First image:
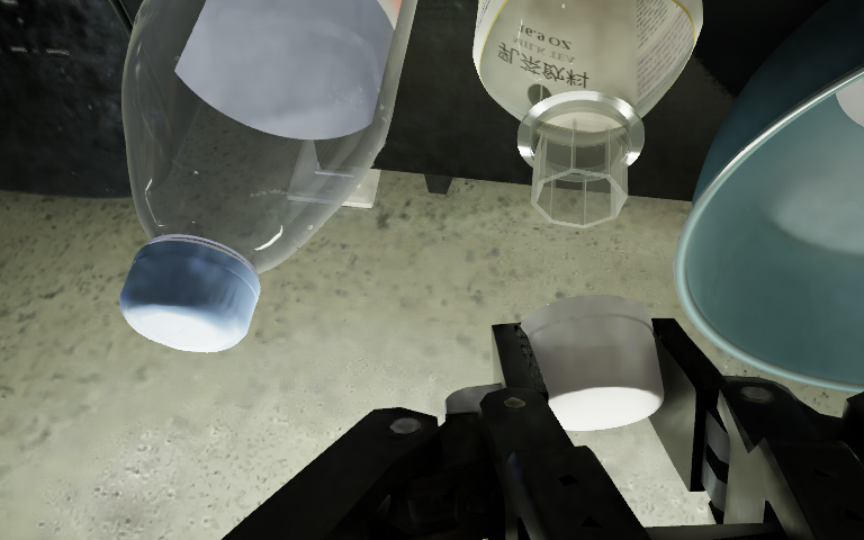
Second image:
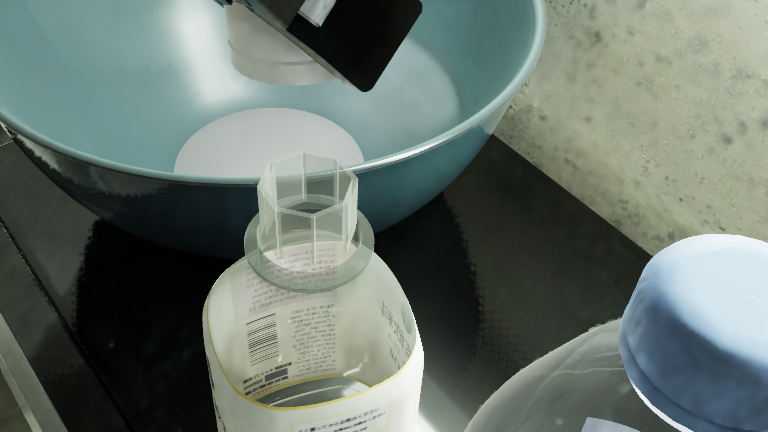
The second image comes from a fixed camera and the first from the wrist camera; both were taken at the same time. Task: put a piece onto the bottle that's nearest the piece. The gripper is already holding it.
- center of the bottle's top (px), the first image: (578, 200)
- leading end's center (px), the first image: (583, 325)
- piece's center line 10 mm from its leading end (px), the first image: (590, 366)
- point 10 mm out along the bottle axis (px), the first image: (577, 232)
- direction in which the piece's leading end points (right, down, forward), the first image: [-0.03, -0.85, 0.52]
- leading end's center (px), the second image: (301, 52)
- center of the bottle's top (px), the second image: (307, 182)
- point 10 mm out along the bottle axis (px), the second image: (307, 150)
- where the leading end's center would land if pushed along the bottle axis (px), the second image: (303, 177)
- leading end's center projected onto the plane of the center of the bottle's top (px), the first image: (586, 201)
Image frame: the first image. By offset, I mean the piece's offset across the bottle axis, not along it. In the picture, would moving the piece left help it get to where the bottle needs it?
Yes
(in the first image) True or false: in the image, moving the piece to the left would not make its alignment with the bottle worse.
True
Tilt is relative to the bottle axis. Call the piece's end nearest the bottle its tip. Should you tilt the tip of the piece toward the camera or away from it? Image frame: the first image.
away
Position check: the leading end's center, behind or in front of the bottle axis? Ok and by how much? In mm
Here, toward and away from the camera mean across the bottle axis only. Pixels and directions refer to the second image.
behind, 2 mm
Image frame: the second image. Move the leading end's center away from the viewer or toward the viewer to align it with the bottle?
toward
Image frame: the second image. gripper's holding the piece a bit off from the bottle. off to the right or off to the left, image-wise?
to the left
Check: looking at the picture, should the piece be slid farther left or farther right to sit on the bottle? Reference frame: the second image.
Farther right
